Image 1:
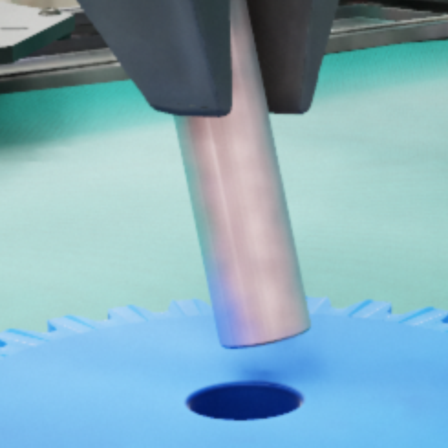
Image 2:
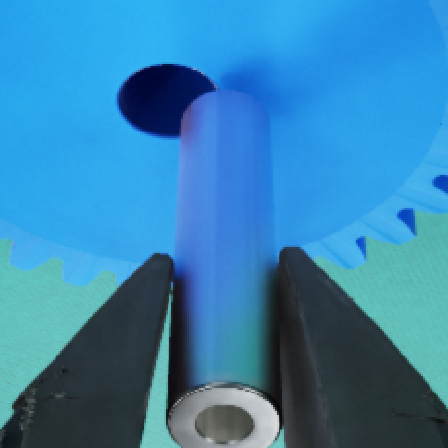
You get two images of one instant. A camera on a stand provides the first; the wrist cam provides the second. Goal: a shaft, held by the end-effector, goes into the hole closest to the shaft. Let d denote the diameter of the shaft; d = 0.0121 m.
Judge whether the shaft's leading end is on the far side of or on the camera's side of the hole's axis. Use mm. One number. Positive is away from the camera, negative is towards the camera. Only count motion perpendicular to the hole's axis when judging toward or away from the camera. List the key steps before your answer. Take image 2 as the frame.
Image 2: leading end at (225, 125), hole at (169, 103)
Image 1: leading end at (266, 337), hole at (244, 399)
Let g be the gap along the axis, d the offset away from image 2's camera, and s the offset to the right in image 2
s ≈ 7.8 mm
In image 2 it looks 2.5 mm out along the axis: 0.72 g + 0.69 d - 0.02 s = 2.5
In image 1 it looks 7.8 mm out along the axis: 0.95 g - 0.19 d + 0.26 s = 7.8
Solving: g = 5.7 mm, d = -2.1 mm
=> -2.1
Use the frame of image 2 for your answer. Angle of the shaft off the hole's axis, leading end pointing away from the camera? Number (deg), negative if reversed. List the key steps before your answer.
If it were straight, the shaft would be seen about 47° from end-on
It's seen about 35° from end-on
Its back end leans 47 - 35 = 12° towards the camera, so its leading end points away from the camera
=> 12
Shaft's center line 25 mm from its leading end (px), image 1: (227, 146)
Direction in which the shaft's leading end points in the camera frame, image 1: [0.20, 0.98, 0.03]
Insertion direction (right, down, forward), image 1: [0.03, 0.99, 0.16]
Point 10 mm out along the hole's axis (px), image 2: (166, 157)
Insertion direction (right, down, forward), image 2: [0.04, -0.80, 0.60]
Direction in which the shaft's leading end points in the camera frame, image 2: [0.03, -0.65, 0.76]
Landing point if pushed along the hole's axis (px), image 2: (226, 95)
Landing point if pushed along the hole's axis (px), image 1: (267, 379)
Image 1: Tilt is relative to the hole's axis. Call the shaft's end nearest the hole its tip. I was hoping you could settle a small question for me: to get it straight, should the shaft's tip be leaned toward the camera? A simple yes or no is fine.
No
